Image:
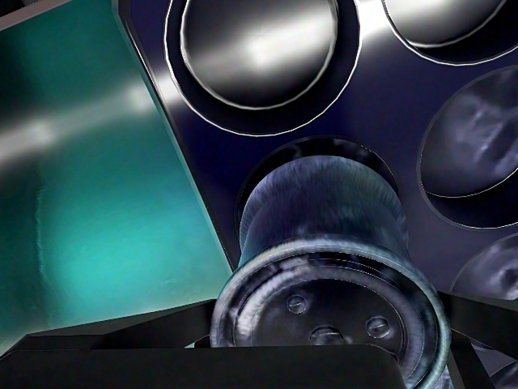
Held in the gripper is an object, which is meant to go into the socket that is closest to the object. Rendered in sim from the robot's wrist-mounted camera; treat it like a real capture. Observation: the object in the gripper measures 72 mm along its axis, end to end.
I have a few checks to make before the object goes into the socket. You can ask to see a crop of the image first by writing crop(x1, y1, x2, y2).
crop(180, 90, 470, 380)
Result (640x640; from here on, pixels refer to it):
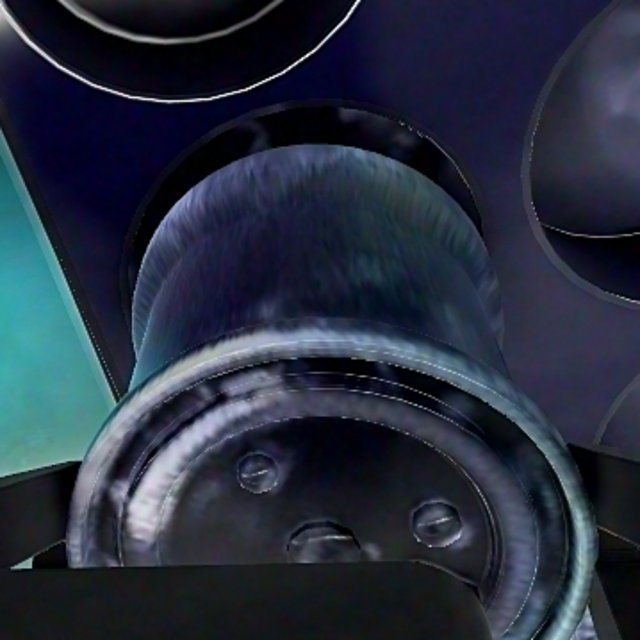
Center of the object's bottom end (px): (312, 306)
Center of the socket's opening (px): (306, 275)
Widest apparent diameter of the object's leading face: 354 px
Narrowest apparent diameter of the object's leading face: 307 px
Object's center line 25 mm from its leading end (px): (315, 376)
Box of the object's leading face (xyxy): [138, 141, 492, 449]
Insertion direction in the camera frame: [-0.03, -0.41, 0.91]
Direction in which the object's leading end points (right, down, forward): [0.10, -0.43, 0.90]
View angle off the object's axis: 30°
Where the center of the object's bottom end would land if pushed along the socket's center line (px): (307, 290)
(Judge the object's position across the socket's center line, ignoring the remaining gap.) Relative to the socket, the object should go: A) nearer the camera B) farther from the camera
A
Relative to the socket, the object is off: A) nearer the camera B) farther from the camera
B
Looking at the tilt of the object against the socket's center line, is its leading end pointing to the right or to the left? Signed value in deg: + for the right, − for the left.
8
